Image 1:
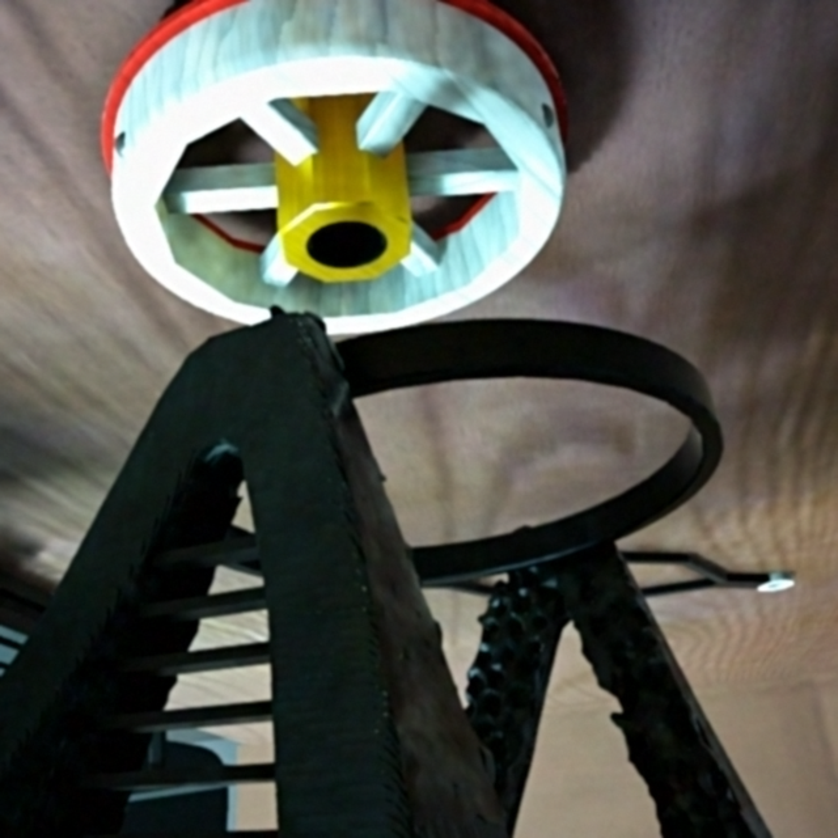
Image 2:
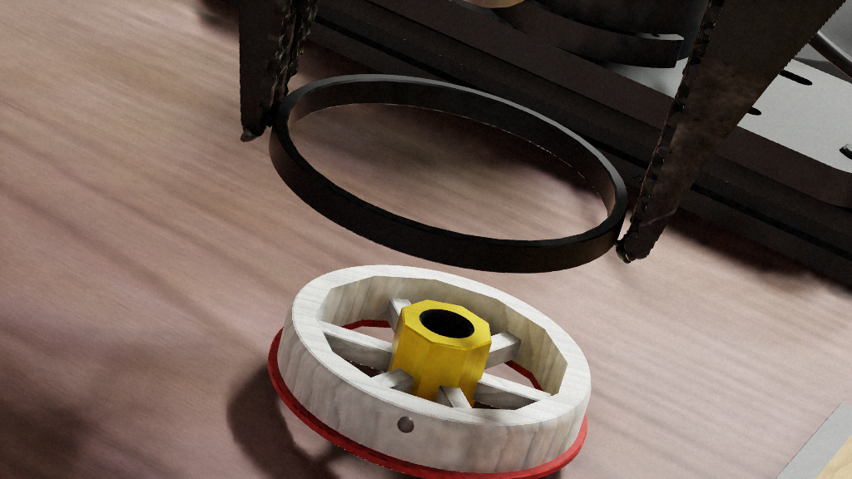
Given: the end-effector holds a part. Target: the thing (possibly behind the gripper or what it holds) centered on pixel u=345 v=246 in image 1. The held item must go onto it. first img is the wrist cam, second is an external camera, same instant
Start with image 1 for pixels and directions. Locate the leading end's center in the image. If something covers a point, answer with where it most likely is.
[441, 461]
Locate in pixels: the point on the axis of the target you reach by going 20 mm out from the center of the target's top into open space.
[354, 366]
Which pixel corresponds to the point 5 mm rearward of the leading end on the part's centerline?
[445, 496]
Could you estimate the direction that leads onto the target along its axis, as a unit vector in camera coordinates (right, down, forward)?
[-0.09, -0.90, 0.43]
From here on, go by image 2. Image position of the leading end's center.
[446, 181]
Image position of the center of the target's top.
[446, 322]
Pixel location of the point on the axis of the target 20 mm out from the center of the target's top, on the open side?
[470, 239]
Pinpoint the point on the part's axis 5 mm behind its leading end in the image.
[452, 158]
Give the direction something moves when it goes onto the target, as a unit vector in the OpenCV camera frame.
[-0.24, 0.88, 0.42]
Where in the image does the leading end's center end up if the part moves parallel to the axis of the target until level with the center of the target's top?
[406, 328]
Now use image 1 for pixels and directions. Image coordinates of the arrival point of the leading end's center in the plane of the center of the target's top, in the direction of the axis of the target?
[417, 249]
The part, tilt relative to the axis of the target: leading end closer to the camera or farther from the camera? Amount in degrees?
Farther, 1 degree
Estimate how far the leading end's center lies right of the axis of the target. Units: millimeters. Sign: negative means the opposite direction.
10.5
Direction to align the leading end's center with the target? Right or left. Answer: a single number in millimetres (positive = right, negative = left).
-10.5
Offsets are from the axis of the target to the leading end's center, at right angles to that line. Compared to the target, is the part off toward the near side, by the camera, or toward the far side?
Toward the far side, 2.5 mm.
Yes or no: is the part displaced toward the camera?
No
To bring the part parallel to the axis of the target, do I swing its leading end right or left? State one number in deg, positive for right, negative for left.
1
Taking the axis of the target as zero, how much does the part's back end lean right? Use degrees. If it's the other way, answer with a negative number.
1
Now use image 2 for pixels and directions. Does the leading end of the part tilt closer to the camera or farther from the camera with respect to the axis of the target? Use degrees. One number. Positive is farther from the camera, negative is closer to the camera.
1
